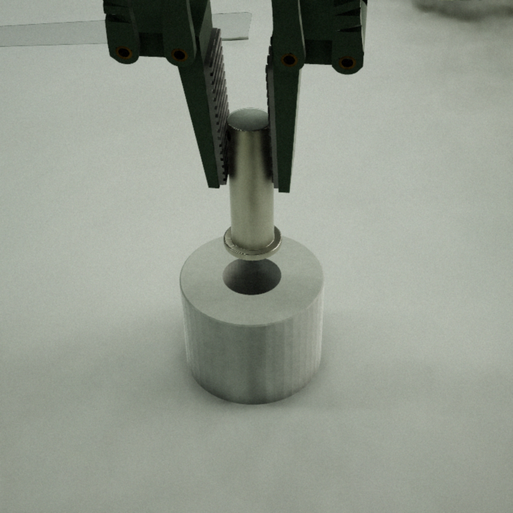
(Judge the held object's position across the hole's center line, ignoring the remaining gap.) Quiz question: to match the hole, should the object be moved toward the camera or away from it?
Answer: Away from it
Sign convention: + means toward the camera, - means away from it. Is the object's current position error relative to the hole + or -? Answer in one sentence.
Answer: The error is +.
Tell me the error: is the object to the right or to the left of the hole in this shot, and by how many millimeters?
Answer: To the right, 0.8 millimeters
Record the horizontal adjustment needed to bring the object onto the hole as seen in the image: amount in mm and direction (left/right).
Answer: 0.8 mm left
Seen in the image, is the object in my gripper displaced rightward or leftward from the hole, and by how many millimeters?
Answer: Rightward, 0.8 mm
